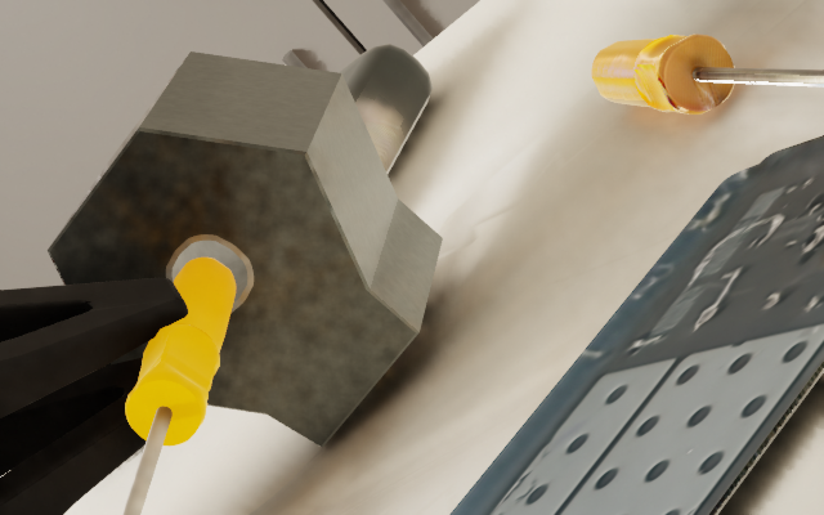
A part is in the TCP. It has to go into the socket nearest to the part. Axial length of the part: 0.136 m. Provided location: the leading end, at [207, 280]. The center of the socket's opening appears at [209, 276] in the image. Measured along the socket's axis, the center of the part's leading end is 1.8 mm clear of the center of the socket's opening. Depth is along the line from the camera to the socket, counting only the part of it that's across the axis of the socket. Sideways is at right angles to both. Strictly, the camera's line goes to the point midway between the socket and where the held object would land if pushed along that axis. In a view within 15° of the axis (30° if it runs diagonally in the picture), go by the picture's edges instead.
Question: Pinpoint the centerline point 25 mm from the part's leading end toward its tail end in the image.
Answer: [187, 341]

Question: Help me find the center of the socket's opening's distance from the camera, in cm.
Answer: 42.0 cm

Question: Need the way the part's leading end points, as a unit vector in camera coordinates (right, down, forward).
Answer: [0.05, -0.41, 0.91]

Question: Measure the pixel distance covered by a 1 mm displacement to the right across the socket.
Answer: 5.5

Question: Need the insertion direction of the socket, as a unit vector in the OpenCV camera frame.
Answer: [0.10, -0.36, 0.93]

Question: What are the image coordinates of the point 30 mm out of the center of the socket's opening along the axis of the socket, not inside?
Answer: [177, 341]

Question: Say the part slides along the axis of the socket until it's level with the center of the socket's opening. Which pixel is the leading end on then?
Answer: [209, 276]

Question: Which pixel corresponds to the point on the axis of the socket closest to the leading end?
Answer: [207, 279]

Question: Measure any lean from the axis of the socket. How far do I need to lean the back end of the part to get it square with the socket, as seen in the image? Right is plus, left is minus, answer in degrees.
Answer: -4°

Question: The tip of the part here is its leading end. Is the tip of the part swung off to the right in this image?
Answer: No.

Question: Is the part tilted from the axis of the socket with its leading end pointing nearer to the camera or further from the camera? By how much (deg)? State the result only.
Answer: 1° nearer
